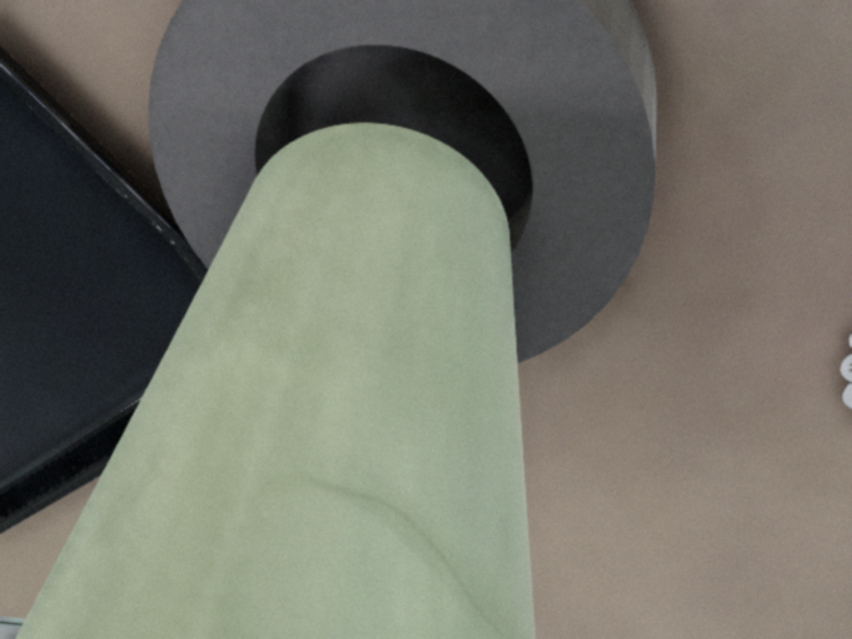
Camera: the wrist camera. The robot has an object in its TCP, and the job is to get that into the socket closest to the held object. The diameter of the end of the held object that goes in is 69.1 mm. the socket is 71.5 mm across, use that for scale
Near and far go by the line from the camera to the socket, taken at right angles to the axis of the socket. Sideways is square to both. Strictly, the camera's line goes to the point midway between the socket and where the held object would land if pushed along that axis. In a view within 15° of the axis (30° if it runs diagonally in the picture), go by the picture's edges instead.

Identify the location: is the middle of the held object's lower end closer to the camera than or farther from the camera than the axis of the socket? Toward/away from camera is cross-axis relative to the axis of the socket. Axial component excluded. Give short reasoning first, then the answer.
Leading end at [378, 229], socket at [390, 183]
Gap along the axis ≈ 6.4 mm
Pushed straight in, it lands at [384, 216]
Its miss has a component of 32.1 px farther from the camera
Scale that way ≈ 3.28 px/mm
Offset = 32.1 / 3.28 = 9.8 mm
So: Farther
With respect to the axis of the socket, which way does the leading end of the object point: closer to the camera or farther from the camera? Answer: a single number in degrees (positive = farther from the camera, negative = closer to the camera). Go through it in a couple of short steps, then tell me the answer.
Leading end at [378, 229]
50 mm back along its center line: [348, 376]
If it were straight, that would be at [320, 354]
The difference has a component of 10.2 px farther from the camera
At about 3.38 px/mm, that's 10.2 / 3.38 = 3.0 mm
Its back end leans asin(3.0 / 50) = 3° that way, so its leading end points closer to the camera
So: -3
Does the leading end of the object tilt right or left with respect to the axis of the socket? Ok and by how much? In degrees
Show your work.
Leading end at [378, 229]
50 mm back along its center line: [348, 376]
If it were straight, that would be at [320, 354]
The difference has a component of 34.9 px right
At about 4.71 px/mm, that's 34.9 / 4.71 = 7.4 mm
Its back end leans asin(7.4 / 50) = 9° that way, so its leading end points left
So: Left, 9°
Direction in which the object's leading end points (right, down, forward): [0.09, -0.70, 0.71]
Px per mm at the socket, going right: 4.0
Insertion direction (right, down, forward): [0.21, -0.60, 0.77]
